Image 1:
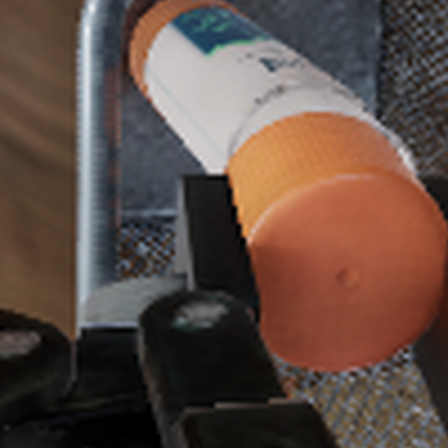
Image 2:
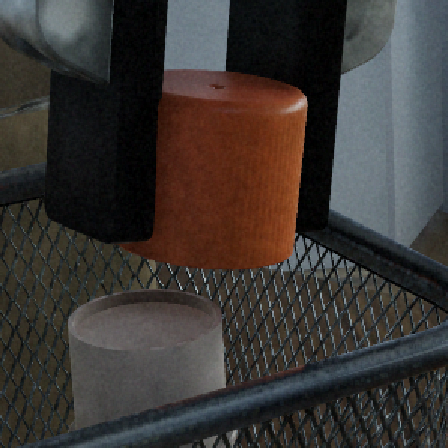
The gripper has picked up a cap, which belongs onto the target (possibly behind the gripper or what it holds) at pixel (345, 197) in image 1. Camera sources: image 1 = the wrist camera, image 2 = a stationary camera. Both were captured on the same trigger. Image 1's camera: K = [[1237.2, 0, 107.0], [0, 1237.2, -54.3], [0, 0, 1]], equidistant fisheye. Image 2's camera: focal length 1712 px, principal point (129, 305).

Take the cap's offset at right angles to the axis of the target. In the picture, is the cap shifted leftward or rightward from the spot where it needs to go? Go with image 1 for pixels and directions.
It's shifted leftward.
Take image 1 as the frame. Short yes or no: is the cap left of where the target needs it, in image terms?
Yes
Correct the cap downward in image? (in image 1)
Yes
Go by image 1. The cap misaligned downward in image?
No
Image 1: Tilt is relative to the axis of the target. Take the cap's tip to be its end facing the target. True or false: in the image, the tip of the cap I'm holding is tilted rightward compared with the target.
True
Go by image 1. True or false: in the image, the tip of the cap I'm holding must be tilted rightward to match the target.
False
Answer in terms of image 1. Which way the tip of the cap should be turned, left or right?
It should be turned to the left.
